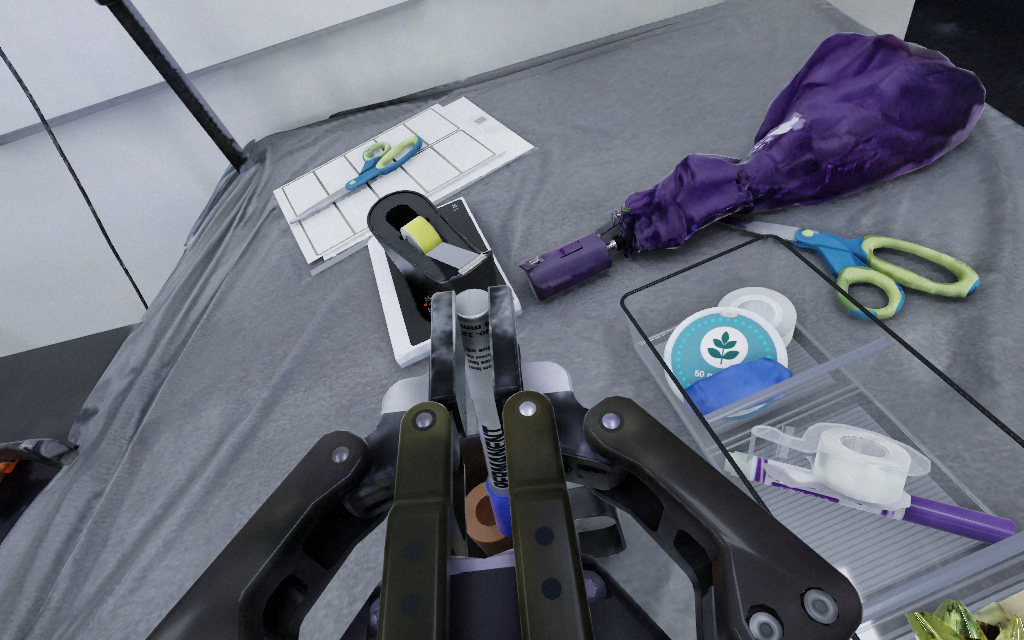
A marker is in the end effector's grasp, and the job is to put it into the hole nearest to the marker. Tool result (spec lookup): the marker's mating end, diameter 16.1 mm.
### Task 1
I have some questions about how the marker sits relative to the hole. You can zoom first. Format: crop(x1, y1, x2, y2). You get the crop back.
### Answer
crop(460, 460, 580, 580)
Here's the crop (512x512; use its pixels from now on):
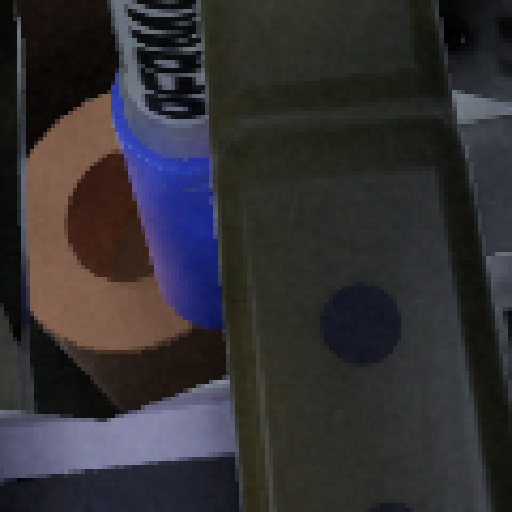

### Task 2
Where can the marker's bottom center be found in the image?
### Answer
(218, 266)

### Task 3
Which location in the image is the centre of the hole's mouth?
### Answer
(130, 213)

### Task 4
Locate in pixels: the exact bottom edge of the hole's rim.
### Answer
(128, 282)

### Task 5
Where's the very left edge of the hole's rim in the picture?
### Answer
(65, 219)

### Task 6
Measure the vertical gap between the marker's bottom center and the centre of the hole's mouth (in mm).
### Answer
3.2 mm

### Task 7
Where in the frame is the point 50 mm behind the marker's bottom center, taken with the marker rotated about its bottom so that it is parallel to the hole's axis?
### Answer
(101, 103)

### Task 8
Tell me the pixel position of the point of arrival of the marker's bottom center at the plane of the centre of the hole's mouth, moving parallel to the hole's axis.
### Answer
(225, 275)

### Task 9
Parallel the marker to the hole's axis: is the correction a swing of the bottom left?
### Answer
No

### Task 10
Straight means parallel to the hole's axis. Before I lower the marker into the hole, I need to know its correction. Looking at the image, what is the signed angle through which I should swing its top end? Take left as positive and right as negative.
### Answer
11°

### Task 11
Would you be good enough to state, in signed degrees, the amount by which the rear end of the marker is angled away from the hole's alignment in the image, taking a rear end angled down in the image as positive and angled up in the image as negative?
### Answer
-2°

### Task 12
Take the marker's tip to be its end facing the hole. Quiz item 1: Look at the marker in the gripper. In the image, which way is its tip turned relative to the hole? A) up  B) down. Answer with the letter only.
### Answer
B

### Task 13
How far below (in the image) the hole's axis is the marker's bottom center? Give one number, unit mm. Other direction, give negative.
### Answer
9.1

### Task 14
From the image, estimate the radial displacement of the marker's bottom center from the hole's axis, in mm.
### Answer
15.5 mm
